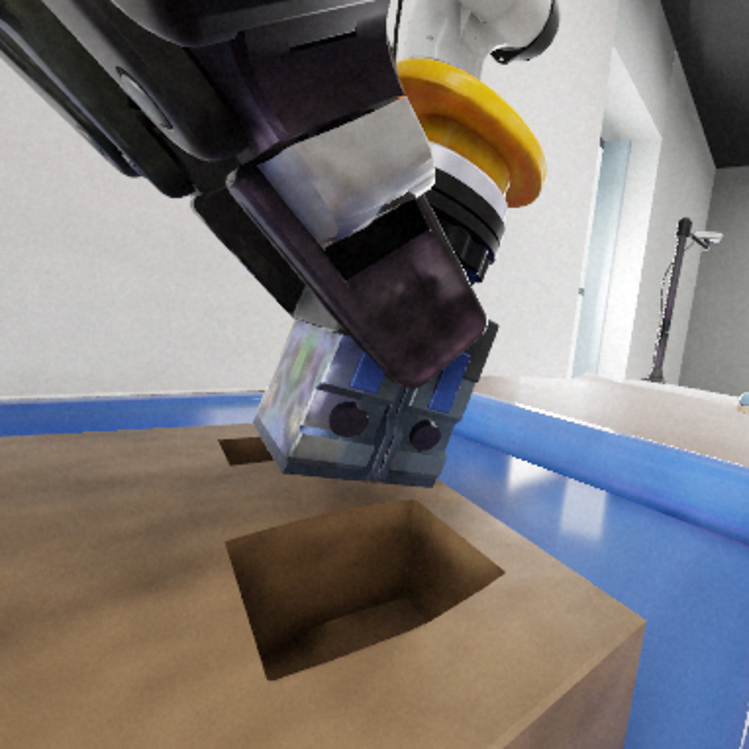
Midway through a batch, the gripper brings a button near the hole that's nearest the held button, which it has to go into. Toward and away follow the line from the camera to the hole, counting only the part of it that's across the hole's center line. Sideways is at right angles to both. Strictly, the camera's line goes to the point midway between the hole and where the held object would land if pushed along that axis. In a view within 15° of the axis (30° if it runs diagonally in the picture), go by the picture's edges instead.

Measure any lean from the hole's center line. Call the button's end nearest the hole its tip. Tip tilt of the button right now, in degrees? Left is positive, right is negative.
+16°

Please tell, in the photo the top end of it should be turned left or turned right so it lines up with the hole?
left

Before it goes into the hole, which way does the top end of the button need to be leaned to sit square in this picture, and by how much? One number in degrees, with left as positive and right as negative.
16°

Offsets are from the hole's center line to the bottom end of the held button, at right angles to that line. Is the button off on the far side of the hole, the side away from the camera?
Yes

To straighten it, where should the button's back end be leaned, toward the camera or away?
It should be leaned toward the camera.

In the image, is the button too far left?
Yes

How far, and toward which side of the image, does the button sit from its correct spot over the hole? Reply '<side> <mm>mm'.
left 5.3mm

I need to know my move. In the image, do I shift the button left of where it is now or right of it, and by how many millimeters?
Right of it, 5.3 mm
